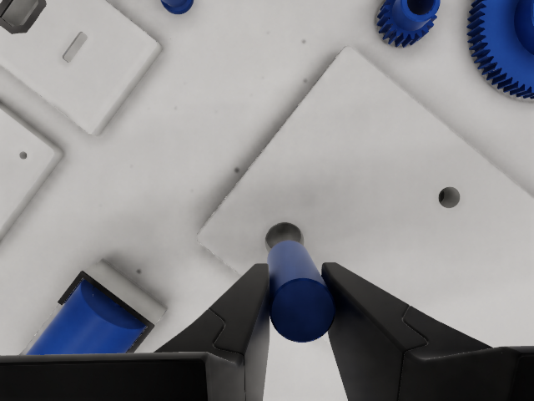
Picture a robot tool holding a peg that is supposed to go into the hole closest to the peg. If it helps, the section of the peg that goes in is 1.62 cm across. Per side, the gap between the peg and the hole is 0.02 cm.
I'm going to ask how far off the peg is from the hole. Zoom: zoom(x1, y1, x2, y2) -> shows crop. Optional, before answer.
zoom(210, 200, 340, 330)
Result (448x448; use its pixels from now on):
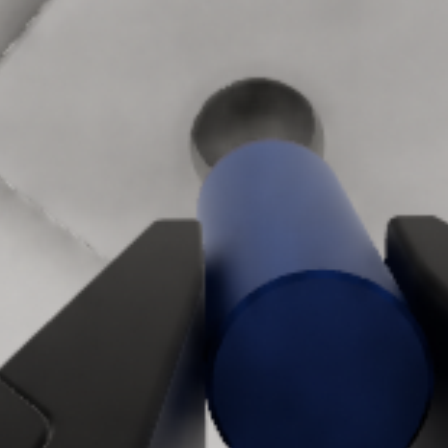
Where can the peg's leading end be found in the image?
(270, 210)
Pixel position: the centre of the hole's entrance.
(257, 144)
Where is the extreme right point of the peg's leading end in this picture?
(345, 210)
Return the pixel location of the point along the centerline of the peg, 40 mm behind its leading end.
(306, 332)
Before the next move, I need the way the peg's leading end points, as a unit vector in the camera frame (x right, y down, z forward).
[-0.01, -0.08, 1.00]
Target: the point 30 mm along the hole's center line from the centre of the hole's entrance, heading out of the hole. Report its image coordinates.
(268, 201)
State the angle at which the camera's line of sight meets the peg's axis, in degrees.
14.2°
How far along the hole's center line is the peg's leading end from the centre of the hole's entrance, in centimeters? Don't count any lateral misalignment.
Can't tell exactly when looking along the axis: roughly 1.30 to 3.00 cm. A side view would settle it.
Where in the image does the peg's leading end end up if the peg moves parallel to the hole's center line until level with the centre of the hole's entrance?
(262, 167)
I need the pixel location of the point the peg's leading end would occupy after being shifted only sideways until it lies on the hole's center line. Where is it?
(265, 183)
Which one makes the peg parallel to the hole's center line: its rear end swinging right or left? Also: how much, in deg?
Left, 1.1°
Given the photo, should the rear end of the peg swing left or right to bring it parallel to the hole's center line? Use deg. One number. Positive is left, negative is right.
1.1
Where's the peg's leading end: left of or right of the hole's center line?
Right
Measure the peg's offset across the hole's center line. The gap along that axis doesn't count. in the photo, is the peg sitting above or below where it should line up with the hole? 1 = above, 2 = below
2
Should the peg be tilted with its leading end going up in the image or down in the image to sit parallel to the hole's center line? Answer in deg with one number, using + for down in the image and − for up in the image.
-0.6
